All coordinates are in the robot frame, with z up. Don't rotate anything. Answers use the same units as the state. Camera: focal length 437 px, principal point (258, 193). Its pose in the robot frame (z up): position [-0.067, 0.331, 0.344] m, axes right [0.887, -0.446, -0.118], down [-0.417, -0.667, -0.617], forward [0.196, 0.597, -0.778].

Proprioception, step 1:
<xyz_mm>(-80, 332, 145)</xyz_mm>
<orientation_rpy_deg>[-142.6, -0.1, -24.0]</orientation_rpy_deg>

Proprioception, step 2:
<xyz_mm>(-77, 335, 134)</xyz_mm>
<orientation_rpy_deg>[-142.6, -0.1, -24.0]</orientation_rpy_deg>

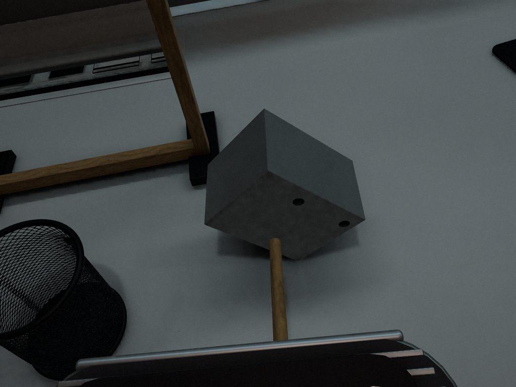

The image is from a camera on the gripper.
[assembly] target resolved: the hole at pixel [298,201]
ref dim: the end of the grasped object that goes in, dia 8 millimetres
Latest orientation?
[-142.6, -0.1, -24.0]

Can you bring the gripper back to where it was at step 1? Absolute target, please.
(-80, 332, 145)

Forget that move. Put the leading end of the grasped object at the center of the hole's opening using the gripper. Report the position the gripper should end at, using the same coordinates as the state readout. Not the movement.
(-47, 354, 137)
